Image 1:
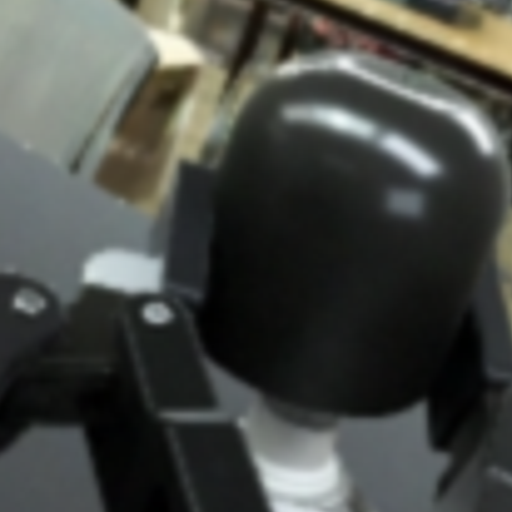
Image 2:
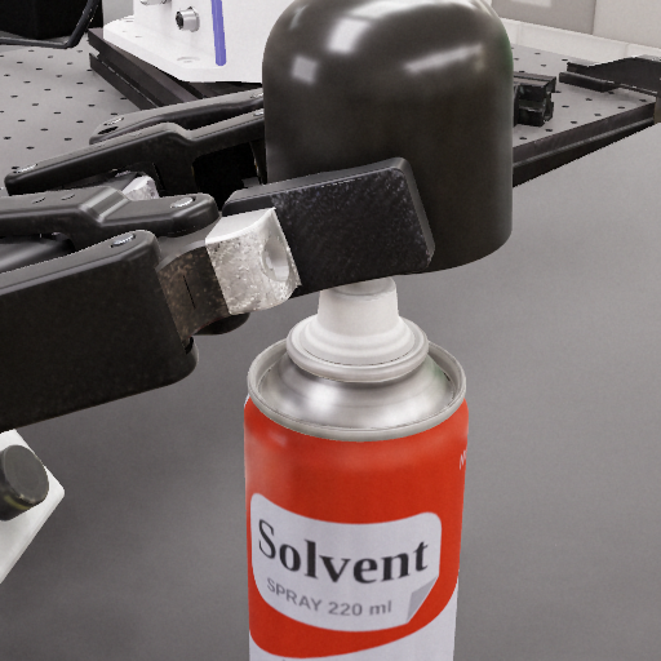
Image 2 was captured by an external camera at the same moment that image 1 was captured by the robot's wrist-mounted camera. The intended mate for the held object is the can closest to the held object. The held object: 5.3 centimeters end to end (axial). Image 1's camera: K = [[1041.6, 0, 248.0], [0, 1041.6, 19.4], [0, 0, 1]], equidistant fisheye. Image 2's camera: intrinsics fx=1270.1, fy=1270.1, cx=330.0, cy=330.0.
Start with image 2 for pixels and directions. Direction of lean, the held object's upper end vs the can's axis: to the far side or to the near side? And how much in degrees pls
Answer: 1° to the far side
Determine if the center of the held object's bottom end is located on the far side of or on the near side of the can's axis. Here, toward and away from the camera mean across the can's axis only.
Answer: far side
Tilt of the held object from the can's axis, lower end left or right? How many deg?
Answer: 3° right
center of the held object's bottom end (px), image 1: x=302, y=332
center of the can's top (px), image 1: x=301, y=405
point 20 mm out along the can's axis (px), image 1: x=339, y=316
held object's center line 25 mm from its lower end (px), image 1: x=349, y=219
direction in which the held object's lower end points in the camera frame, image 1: [-0.32, 0.92, 0.22]
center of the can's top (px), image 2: x=358, y=281
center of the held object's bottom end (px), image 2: x=390, y=228
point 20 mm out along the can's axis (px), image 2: x=360, y=196
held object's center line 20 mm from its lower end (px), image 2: x=388, y=140
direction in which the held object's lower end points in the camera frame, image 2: [0.04, 0.90, 0.44]
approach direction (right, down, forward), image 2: [-0.01, 0.89, 0.45]
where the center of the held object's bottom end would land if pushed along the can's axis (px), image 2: x=389, y=277
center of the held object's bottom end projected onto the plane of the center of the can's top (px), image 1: x=281, y=384
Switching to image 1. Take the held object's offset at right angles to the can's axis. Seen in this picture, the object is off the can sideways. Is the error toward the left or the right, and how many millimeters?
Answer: Toward the left, 5.1 mm
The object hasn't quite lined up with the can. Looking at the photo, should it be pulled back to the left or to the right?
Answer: It should be pulled back to the right.
